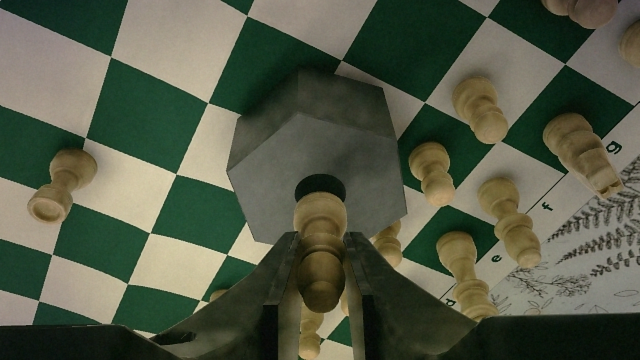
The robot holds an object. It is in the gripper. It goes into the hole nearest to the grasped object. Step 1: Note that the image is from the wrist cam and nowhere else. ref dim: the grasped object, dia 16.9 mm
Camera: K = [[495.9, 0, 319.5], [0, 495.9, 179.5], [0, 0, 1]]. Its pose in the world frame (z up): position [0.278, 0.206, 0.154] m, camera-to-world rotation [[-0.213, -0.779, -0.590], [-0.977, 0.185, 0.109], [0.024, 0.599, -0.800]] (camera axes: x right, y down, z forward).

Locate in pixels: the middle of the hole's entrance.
[320, 194]
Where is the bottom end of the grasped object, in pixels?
[320, 213]
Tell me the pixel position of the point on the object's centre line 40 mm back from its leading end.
[321, 295]
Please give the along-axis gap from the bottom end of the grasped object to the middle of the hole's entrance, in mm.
12 mm
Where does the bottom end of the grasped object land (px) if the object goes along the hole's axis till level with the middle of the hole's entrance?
[319, 190]
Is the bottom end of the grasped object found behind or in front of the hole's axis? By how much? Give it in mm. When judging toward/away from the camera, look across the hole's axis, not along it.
in front, 2 mm
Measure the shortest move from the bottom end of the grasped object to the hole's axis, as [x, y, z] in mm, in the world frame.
[-1.7, 0.0, 0.0]
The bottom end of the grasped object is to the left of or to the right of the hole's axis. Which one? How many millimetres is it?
0 mm
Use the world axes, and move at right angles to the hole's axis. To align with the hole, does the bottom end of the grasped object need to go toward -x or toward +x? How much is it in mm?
-x, 2 mm
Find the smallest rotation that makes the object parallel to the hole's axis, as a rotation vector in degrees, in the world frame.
[-1, -10, 0]
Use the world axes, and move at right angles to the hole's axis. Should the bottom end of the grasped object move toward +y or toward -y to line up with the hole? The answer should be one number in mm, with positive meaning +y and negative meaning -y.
0
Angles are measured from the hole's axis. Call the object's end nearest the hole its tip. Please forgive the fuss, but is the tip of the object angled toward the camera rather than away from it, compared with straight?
No
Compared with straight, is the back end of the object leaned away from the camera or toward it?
Toward the camera
